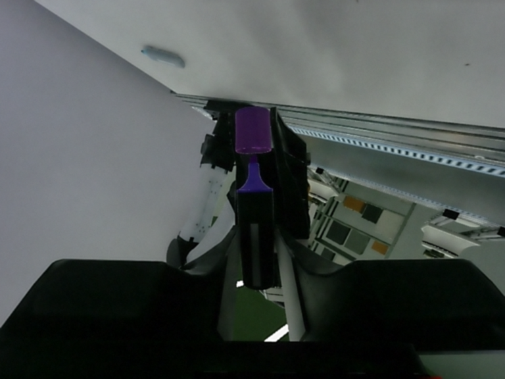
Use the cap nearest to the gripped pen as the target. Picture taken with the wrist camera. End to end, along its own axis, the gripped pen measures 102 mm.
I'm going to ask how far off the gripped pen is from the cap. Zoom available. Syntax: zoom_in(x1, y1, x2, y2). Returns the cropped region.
zoom_in(220, 110, 320, 210)
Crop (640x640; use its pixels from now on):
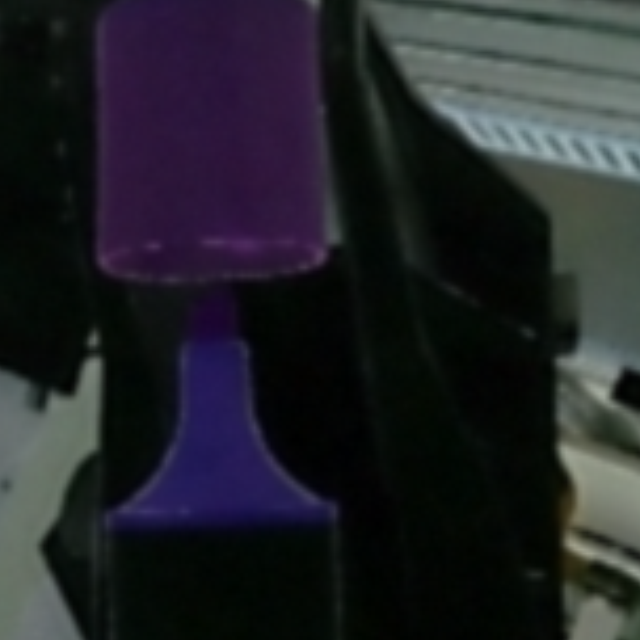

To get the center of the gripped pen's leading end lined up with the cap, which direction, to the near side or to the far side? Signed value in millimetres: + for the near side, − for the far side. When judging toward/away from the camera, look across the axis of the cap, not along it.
0.3

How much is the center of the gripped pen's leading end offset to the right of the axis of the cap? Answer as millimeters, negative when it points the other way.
0.0

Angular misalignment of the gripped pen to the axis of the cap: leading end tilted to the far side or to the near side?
near side

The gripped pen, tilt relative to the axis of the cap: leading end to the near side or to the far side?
near side

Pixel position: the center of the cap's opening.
(212, 261)

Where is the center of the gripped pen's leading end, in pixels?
(212, 288)

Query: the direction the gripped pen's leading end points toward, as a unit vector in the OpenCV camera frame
[-0.04, -1.00, -0.03]

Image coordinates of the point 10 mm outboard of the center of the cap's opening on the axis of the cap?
(214, 344)

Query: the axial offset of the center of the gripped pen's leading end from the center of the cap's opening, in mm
3.3 mm

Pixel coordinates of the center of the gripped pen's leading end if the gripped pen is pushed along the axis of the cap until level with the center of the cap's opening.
(212, 261)

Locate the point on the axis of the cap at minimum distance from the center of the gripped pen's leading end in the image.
(213, 288)
